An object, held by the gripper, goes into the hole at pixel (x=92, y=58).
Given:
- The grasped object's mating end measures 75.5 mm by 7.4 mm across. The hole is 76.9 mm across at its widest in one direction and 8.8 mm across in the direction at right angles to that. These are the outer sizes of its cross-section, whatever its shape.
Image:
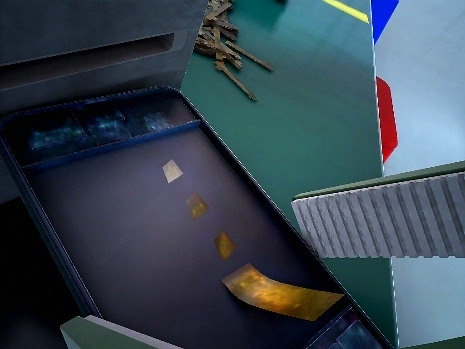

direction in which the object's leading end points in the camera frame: [-0.59, -0.73, 0.35]
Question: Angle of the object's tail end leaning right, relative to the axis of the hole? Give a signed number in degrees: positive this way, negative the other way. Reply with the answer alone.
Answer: -5
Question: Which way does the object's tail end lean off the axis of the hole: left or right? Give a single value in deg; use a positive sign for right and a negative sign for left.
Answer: -5
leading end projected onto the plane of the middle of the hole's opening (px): (87, 96)
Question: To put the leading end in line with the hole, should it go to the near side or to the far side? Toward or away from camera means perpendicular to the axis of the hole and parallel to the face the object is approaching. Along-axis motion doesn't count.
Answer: near side
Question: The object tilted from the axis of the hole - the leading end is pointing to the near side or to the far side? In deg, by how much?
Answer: far side, 4 degrees
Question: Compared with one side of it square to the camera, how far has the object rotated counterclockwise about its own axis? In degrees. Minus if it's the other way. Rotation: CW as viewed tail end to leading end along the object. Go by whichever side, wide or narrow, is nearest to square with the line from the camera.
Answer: -29
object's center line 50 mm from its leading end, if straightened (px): (174, 193)
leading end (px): (93, 102)
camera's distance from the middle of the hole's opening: 15.5 cm
